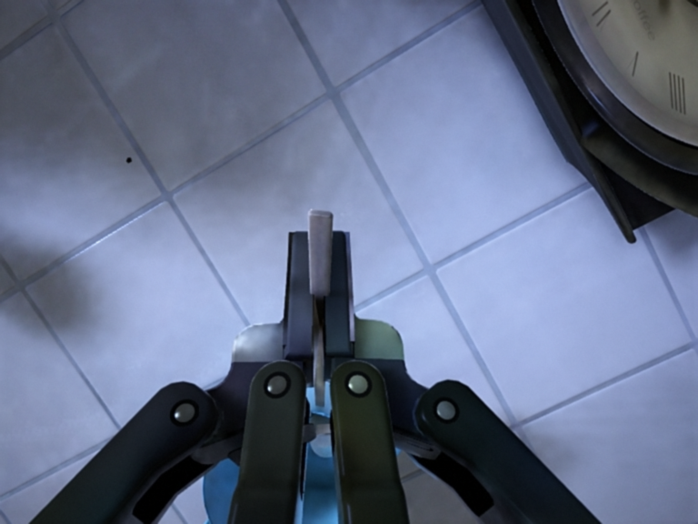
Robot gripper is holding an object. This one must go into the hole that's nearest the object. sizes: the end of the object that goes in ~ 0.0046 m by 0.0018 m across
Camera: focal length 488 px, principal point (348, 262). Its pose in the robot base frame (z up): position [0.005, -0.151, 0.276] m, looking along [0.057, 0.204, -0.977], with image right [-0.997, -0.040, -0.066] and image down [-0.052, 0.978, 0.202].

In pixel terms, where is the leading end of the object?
(319, 405)

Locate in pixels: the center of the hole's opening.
(324, 429)

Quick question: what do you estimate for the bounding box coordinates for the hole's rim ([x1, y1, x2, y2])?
[316, 423, 332, 434]

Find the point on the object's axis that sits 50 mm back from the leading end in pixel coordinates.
(320, 380)

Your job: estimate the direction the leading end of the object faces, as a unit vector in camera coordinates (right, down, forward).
[-0.05, 0.46, 0.89]

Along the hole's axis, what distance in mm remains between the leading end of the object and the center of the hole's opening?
Hard to tell when looking along the axis: probably 16 to 45 mm. A side view would help.

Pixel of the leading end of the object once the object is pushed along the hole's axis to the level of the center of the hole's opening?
(322, 417)

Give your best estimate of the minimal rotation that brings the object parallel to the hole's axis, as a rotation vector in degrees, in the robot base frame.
[5, 3, 3]

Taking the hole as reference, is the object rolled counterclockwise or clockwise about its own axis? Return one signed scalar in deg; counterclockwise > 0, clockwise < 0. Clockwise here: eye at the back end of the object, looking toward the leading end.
-9

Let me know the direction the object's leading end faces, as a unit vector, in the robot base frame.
[0.08, 0.63, -0.77]

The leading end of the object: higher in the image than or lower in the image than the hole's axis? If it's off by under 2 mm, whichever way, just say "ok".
Higher

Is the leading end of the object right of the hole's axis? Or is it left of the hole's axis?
Left

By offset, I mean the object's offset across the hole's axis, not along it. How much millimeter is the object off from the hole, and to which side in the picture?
1 mm to the left

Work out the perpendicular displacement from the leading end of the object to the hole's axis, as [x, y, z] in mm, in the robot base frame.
[-1.4, 4.4, 4.3]

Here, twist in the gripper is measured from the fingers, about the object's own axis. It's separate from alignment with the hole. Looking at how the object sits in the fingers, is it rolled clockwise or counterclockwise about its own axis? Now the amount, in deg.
Clockwise, 8°

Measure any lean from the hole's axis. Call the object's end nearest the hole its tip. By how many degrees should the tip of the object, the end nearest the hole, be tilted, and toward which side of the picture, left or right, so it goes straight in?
4° to the right

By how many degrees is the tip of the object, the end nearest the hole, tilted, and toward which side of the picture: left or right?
4° to the left

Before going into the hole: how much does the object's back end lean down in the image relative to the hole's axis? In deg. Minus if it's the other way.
5
